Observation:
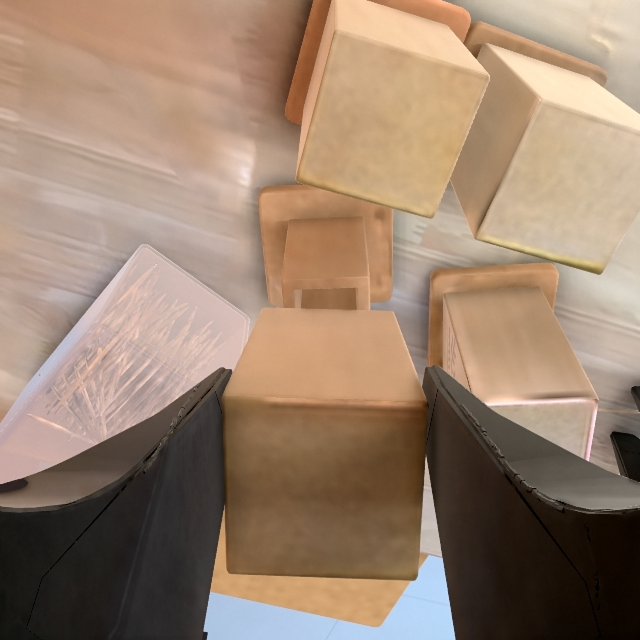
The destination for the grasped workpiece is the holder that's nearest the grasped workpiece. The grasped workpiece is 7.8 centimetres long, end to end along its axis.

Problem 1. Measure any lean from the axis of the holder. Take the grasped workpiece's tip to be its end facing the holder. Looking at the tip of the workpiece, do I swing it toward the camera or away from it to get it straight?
Toward
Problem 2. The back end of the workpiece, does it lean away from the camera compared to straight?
No
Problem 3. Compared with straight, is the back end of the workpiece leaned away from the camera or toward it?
Toward the camera
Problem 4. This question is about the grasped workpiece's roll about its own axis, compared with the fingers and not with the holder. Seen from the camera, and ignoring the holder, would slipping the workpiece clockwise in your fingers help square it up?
No
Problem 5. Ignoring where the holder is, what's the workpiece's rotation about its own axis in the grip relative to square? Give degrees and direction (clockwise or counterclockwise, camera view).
2° clockwise
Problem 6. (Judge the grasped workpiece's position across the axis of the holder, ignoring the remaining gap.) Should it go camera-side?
Yes.
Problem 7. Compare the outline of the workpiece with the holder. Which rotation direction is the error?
Clockwise
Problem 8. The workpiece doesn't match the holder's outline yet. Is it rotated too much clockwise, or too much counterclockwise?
It's rotated too much clockwise.
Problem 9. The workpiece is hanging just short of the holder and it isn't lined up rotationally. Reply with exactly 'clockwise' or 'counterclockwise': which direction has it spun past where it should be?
clockwise
